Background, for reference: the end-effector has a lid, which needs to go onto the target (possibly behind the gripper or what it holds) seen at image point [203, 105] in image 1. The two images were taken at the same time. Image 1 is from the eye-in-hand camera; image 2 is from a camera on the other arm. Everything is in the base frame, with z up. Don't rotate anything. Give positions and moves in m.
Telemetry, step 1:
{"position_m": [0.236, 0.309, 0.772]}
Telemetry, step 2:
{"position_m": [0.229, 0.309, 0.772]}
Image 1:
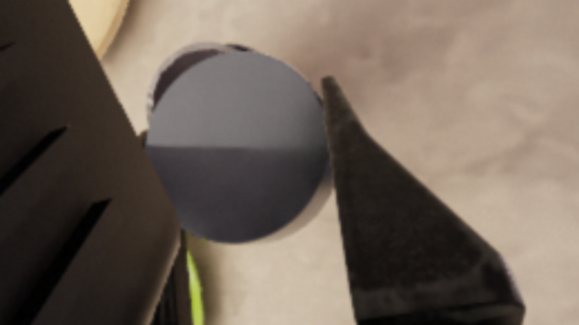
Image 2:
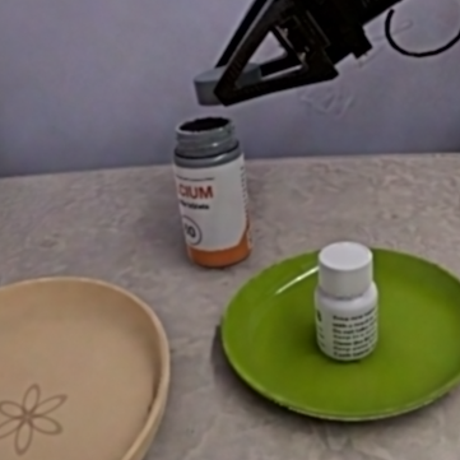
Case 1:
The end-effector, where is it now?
[0.229, 0.309, 0.772]

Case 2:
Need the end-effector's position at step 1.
[0.236, 0.309, 0.772]

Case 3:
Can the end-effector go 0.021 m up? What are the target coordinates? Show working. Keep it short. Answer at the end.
Now at [0.229, 0.309, 0.772]
Move by [0.000, 0.000, 0.021]
x: 0.229 + 0.000 = 0.229
y: 0.309 + 0.000 = 0.309
z: 0.772 + 0.021 = 0.793
Answer: [0.229, 0.309, 0.793]
